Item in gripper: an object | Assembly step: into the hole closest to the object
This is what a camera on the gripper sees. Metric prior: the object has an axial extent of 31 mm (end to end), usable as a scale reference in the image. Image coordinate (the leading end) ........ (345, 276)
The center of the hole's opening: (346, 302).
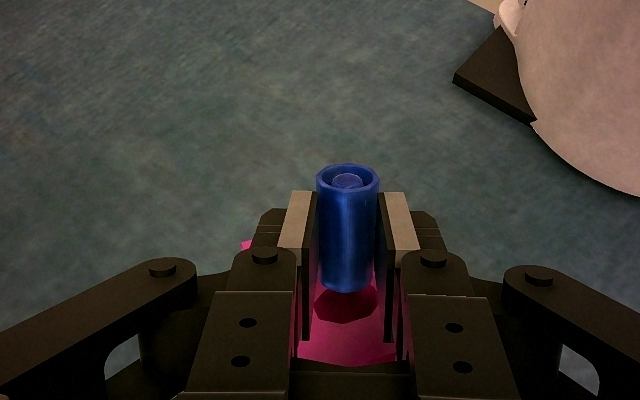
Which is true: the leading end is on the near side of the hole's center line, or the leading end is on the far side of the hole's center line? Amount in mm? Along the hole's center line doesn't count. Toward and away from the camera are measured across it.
near side, 7 mm
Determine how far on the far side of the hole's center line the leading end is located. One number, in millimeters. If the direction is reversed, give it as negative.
-7
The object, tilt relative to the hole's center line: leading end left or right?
left
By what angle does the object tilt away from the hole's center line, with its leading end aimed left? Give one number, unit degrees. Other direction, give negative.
+10.3
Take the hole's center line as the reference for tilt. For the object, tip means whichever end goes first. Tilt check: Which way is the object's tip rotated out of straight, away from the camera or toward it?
The tip is rotated 4.9° away from the camera.
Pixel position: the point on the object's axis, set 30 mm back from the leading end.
(347, 180)
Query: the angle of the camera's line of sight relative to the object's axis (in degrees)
53.9°
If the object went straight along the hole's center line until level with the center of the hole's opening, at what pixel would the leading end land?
(352, 315)
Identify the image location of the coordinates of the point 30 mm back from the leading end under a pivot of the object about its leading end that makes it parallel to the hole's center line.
(325, 178)
